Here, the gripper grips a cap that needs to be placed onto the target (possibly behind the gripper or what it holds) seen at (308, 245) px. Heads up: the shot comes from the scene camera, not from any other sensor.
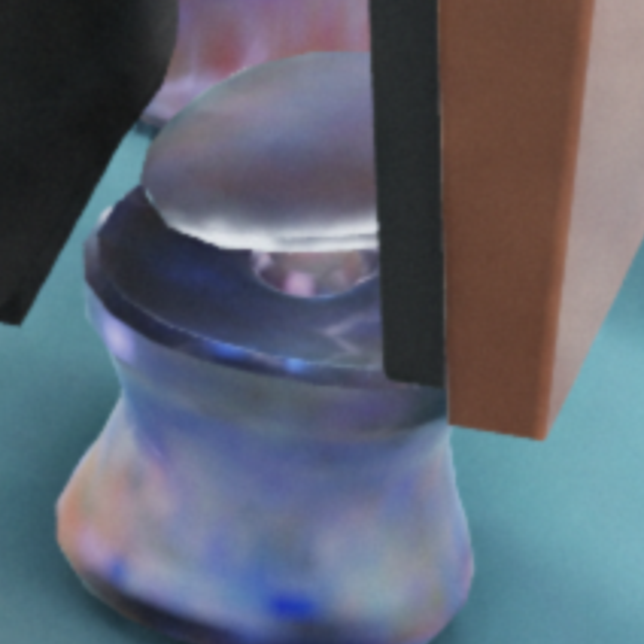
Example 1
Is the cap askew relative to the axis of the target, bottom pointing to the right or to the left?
right
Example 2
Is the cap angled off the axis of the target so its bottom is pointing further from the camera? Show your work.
If it were straight, the cap would be seen about 56° from end-on
It's seen about 61° from end-on
Its rear end leans 61 - 56 = 5° further from the camera, so its bottom points nearer to the camera
Final answer: no
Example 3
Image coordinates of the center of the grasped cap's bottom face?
(334, 161)
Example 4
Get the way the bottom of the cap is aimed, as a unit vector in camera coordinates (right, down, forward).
[0.15, 0.80, 0.58]
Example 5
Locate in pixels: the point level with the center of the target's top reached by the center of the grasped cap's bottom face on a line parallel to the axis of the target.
(322, 245)
